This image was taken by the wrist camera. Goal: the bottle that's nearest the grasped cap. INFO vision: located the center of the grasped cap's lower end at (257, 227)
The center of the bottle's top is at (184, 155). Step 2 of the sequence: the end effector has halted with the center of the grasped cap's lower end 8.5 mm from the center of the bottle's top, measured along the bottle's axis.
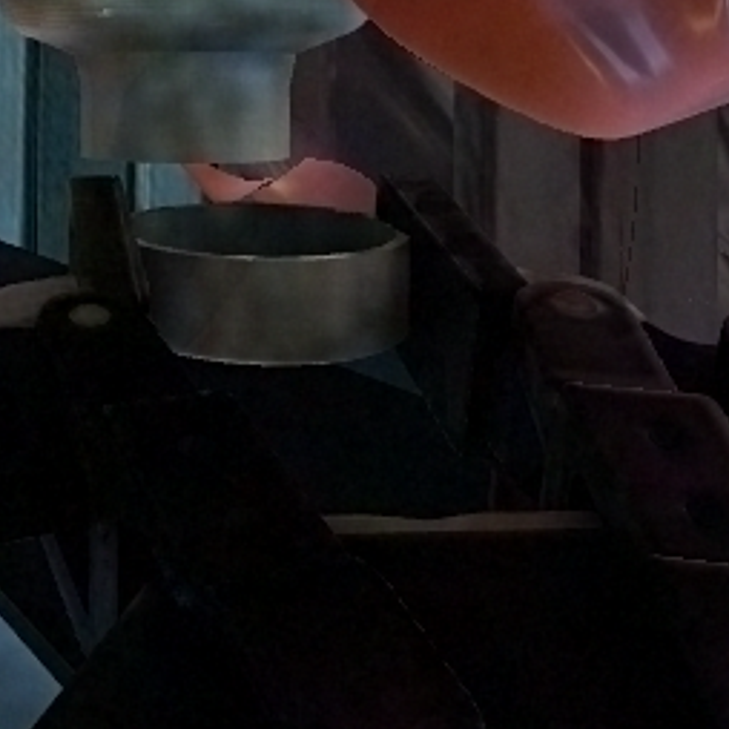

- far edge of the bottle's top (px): (187, 149)
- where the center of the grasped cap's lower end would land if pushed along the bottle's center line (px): (257, 164)
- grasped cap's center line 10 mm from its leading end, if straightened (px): (257, 301)
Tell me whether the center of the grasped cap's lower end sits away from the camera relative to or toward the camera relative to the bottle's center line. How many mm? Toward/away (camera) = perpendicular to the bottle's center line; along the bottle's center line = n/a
Unclear from this view: probably between 31 mm toward and 6 mm toward. A closer look or another angle would help.
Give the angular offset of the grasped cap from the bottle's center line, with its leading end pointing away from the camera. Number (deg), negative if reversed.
-4
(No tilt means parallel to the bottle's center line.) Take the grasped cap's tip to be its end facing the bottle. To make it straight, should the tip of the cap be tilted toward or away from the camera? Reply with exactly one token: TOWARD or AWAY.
AWAY
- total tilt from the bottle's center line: 4°
